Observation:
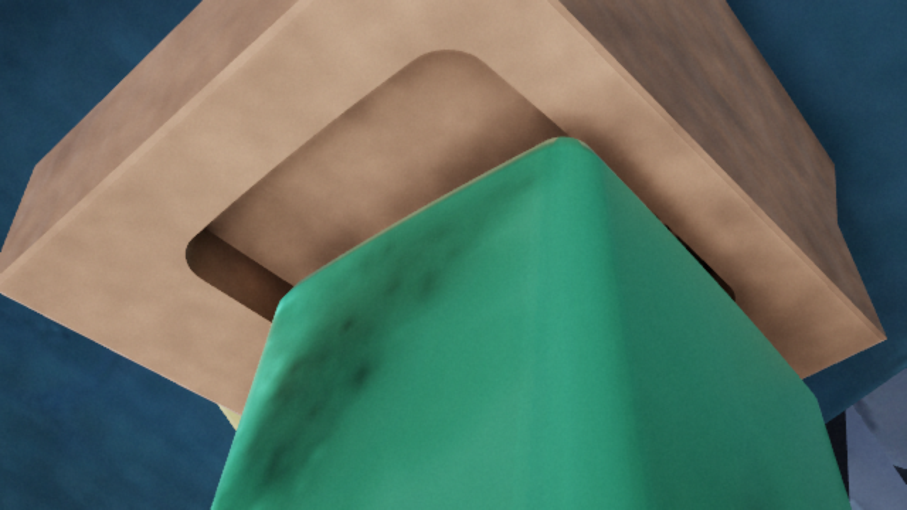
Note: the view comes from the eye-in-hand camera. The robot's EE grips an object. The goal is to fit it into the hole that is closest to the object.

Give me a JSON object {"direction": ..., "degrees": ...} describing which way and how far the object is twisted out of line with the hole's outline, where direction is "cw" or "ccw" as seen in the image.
{"direction": "cw", "degrees": 3}

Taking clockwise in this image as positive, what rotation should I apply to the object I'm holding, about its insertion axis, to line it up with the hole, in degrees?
-3°

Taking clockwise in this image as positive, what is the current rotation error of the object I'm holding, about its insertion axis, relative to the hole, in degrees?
+3°

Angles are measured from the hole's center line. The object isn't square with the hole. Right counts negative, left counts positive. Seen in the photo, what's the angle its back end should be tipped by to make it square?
-5°

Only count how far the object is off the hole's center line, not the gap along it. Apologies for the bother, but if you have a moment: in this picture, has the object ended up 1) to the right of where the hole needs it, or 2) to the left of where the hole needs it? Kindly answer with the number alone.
1

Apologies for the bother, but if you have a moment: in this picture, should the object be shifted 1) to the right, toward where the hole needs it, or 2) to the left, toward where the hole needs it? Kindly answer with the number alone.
2

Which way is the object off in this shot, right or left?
It's off to the right.

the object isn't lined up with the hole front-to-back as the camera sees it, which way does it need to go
forward, toward the camera

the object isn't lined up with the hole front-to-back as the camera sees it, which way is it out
back, away from the camera

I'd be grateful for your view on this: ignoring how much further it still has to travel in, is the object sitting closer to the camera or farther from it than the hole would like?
farther
